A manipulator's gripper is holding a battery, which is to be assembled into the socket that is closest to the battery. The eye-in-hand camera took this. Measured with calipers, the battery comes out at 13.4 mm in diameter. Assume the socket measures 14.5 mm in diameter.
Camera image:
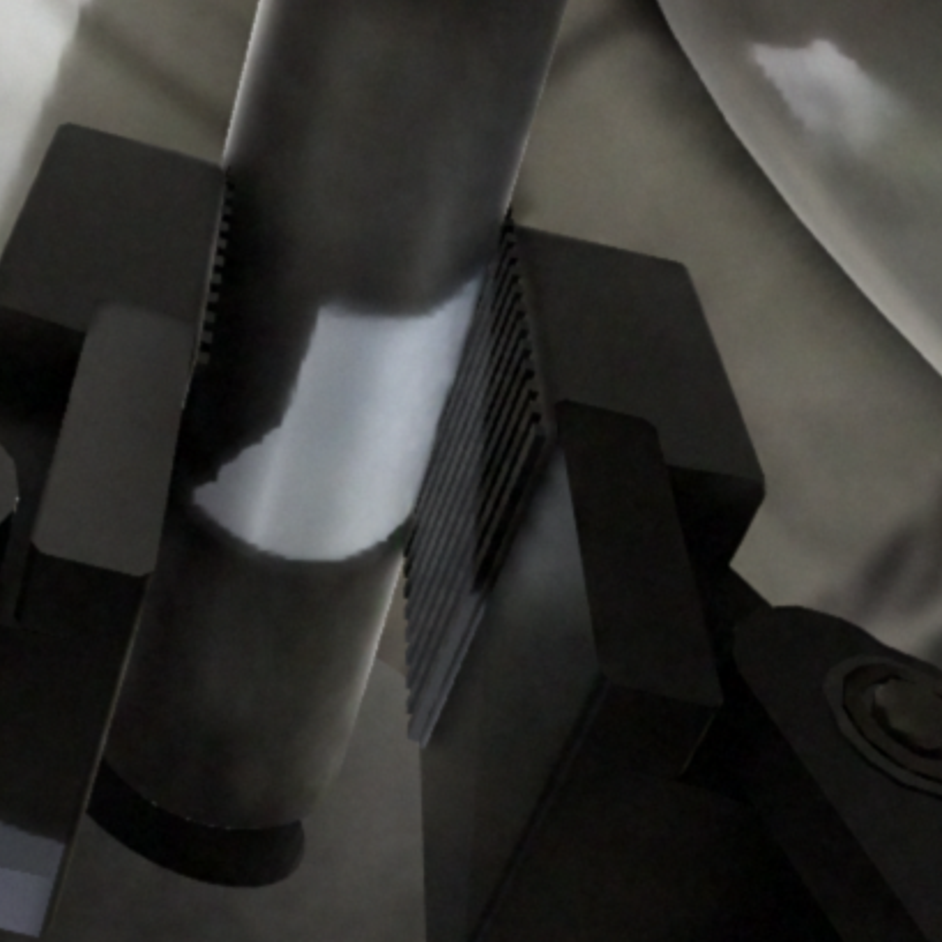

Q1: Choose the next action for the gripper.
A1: Swing the battery's back end 8 degrees right and 9 degrees to the far side, pivoting on its leading end. Move the battery 1 mm left. Then slide it straight in.
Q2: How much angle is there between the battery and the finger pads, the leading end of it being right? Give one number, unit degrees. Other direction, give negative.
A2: 0
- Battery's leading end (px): (213, 744)
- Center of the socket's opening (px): (180, 791)
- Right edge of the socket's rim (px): (304, 856)
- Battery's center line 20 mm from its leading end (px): (301, 414)
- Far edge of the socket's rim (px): (208, 731)
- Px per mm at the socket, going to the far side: 9.7
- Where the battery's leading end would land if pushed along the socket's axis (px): (191, 793)
